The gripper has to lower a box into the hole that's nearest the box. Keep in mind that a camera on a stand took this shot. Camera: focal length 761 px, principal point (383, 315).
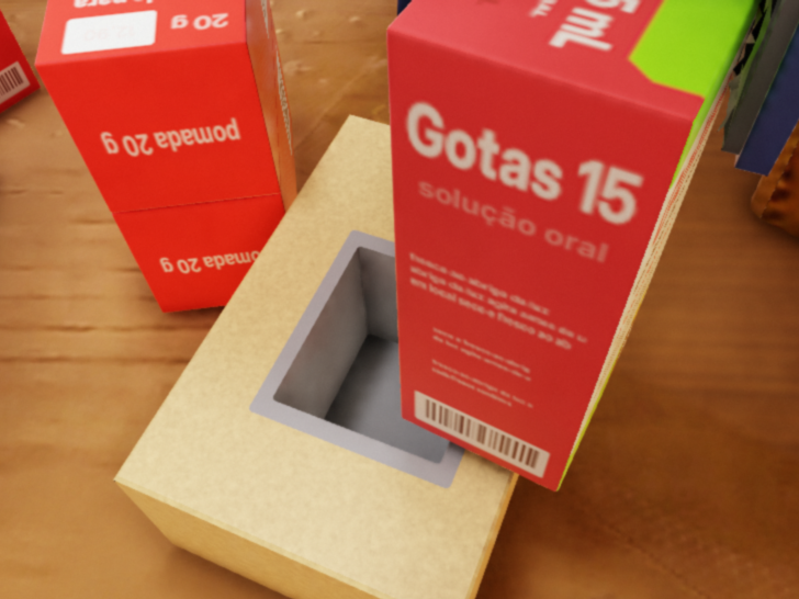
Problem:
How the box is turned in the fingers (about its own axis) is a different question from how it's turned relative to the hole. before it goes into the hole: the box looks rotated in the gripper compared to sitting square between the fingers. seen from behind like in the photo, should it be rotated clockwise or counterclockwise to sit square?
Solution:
counterclockwise
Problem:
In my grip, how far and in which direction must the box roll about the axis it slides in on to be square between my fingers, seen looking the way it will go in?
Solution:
6.3° counterclockwise
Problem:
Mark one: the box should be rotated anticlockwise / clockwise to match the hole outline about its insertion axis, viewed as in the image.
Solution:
anticlockwise
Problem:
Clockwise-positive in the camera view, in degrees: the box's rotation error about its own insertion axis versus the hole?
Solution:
5.9°
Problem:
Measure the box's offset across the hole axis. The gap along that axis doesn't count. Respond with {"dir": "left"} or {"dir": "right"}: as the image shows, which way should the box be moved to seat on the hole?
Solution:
{"dir": "left"}
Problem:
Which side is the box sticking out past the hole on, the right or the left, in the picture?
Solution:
right
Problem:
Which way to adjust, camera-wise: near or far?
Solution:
Far.
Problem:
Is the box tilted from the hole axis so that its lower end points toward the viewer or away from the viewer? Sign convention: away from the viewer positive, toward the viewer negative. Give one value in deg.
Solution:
-2.6
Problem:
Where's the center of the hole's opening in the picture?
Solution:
(395, 345)
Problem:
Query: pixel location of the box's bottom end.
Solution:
(517, 377)
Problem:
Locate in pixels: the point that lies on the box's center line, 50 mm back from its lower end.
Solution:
(551, 207)
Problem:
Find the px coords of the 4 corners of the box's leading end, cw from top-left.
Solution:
(484, 281), (627, 339), (556, 494), (400, 418)
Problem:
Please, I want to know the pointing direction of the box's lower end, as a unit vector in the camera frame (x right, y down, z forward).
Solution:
[0.04, 0.58, 0.81]
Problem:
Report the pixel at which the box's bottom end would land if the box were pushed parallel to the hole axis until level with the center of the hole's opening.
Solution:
(515, 383)
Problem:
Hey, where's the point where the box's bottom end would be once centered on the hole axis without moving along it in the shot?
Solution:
(395, 339)
